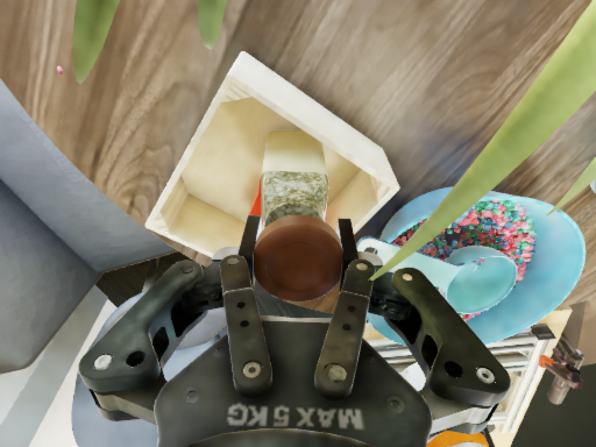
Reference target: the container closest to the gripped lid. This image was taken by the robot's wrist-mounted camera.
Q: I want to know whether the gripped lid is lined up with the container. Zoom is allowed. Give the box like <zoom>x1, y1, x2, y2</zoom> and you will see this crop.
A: <zoom>220, 140, 410, 330</zoom>
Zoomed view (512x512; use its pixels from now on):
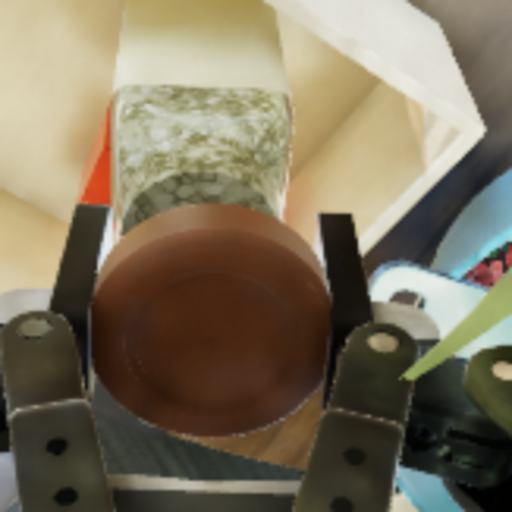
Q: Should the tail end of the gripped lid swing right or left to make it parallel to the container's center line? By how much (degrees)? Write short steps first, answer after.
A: Leading end at [211, 307]
10 mm back along its center line: [211, 338]
If it were straight, that would be at [211, 344]
The difference has a component of 0.0 px right
At about 5.59 px/mm, that's 0.0 / 5.59 = 0.0 mm
Its tail end leans asin(0.0 / 10) = 0° that way
So: 0°
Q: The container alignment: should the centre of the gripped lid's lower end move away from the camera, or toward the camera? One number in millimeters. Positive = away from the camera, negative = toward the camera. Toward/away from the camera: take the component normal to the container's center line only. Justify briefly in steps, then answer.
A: Leading end at [211, 307], container at [199, 241]
Gap along the axis ≈ 27.8 mm
Pushed straight on, it lands at [210, 220]
Its miss has a component of 21.4 px toward the camera
Scale that way ≈ 3.77 px/mm
Offset = 21.4 / 3.77 = 5.7 mm
So: 5.7
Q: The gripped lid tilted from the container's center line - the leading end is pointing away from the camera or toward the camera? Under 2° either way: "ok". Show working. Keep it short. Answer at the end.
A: Leading end at [211, 307]
10 mm back along its center line: [211, 338]
If it were straight, that would be at [211, 344]
The difference has a component of 5.7 px toward the camera
At about 4.1 px/mm, that's 5.7 / 4.1 = 1.4 mm
Its tail end leans asin(1.4 / 10) = 8° that way, so its leading end points away from the camera
So: Away
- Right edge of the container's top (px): [286, 241]
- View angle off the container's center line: 37°
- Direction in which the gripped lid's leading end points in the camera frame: [0.00, -0.48, 0.88]
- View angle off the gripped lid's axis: 33°
